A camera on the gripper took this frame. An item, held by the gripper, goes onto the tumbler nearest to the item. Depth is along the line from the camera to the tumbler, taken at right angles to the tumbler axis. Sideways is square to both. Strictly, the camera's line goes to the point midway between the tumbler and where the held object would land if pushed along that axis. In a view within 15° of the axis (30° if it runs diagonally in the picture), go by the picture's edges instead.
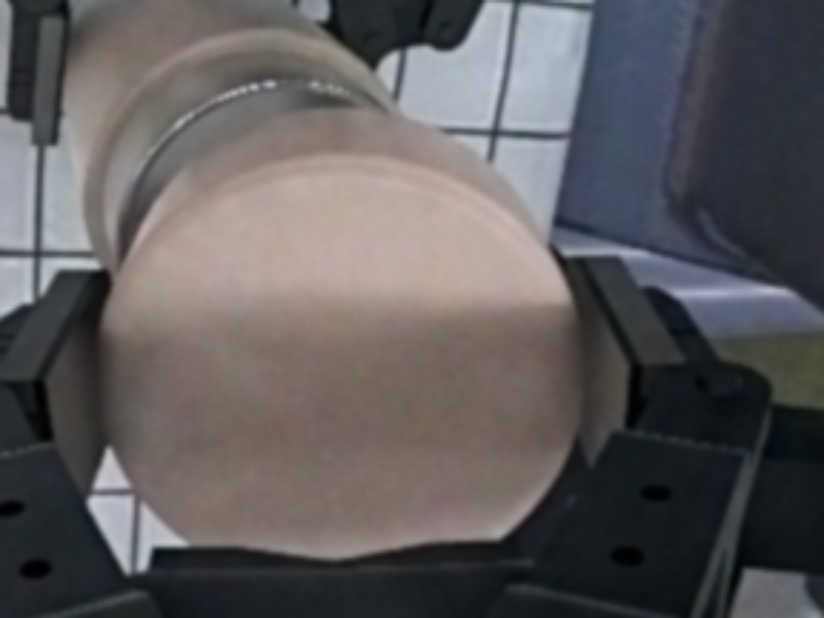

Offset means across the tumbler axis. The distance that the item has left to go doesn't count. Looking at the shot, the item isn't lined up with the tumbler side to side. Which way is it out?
Right
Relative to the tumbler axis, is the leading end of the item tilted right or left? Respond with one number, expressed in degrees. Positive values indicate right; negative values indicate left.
+13
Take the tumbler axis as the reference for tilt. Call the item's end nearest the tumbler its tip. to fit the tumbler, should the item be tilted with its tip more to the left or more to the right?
left
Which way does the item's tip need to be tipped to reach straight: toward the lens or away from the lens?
Toward the lens, by 11°.
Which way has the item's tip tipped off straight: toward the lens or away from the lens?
Away from the lens, by 11°.
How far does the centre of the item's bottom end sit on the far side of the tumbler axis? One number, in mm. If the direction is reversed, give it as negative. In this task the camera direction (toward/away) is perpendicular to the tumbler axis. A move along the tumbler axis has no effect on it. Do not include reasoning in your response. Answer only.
+1
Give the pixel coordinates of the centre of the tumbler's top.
[281, 239]
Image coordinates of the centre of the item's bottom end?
[339, 317]
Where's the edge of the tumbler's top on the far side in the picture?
[355, 358]
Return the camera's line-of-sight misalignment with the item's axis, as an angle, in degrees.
24
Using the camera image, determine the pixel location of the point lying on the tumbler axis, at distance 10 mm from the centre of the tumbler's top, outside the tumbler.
[296, 264]
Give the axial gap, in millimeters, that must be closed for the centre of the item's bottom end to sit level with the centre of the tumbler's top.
29 mm
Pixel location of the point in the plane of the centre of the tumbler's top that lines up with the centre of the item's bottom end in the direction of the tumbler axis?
[290, 240]
